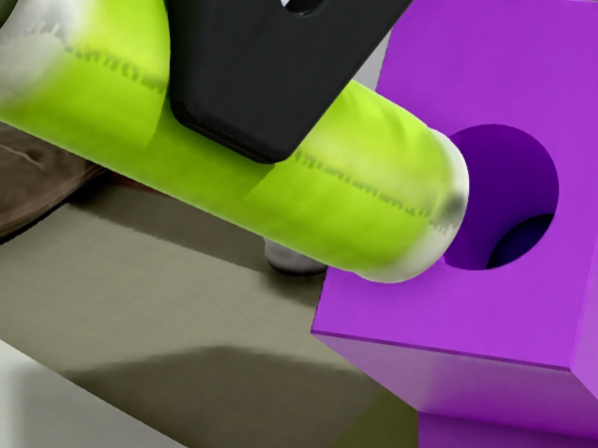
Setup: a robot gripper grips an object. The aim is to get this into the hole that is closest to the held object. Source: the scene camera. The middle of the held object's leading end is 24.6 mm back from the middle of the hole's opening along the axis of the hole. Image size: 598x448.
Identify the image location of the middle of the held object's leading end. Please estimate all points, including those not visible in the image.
(409, 208)
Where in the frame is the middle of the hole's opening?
(483, 195)
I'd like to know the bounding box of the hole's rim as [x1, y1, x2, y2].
[409, 124, 558, 270]
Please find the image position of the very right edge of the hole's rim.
(559, 190)
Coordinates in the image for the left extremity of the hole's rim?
(409, 201)
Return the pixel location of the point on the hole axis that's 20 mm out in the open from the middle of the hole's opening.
(441, 144)
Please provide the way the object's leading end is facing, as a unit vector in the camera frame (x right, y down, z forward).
[0.55, 0.38, 0.74]
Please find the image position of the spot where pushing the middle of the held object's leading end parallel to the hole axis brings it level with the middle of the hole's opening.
(465, 266)
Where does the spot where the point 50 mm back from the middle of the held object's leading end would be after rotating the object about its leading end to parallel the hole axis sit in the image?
(252, 43)
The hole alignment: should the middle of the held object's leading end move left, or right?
right
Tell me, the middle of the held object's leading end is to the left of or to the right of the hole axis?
left
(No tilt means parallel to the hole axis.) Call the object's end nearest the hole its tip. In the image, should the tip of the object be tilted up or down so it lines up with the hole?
up
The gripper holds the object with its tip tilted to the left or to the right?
The tip is tilted to the right.
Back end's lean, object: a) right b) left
b
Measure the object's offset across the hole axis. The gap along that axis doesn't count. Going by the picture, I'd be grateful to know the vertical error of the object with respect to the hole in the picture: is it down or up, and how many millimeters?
Down, 10.4 mm
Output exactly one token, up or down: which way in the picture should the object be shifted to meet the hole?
up
